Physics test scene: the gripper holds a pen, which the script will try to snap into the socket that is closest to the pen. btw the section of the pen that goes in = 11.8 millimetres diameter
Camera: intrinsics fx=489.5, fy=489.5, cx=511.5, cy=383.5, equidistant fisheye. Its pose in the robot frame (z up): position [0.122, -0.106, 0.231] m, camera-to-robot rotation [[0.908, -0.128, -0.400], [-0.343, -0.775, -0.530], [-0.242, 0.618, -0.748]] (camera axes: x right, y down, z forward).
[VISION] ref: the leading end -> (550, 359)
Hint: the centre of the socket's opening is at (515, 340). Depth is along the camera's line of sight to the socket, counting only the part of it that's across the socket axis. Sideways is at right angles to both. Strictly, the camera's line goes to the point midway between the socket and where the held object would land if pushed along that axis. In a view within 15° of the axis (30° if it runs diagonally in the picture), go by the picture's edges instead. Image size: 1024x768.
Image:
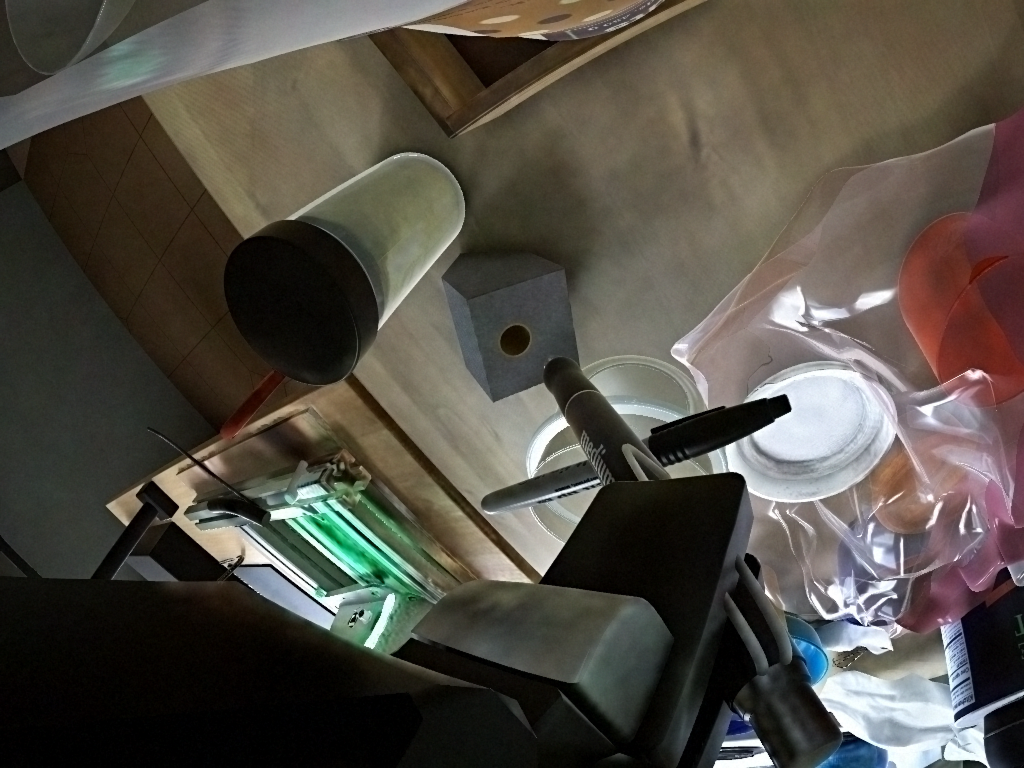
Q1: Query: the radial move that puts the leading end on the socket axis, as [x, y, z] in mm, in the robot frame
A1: [-2.5, -0.8, 2.0]

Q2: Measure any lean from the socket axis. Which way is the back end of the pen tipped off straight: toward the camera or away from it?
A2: The back end is tipped toward the camera.

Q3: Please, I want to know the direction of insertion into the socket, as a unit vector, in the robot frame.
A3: [-0.62, 0.00, -0.79]

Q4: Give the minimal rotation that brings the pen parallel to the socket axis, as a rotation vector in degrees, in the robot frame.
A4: [11, 11, -9]

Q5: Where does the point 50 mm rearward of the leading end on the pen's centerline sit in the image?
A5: (585, 408)

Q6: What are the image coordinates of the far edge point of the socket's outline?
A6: (525, 349)

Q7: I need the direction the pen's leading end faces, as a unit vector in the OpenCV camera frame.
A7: [-0.10, -0.29, 0.95]

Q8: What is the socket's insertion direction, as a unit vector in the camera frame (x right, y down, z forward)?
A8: [-0.37, -0.41, 0.84]

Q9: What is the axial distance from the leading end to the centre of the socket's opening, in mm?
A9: 25.4 mm

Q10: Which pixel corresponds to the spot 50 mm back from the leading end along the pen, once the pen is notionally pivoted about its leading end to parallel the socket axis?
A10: (632, 428)

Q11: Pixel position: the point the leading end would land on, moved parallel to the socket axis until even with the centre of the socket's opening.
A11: (521, 335)

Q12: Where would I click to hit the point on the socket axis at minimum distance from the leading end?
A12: (543, 365)
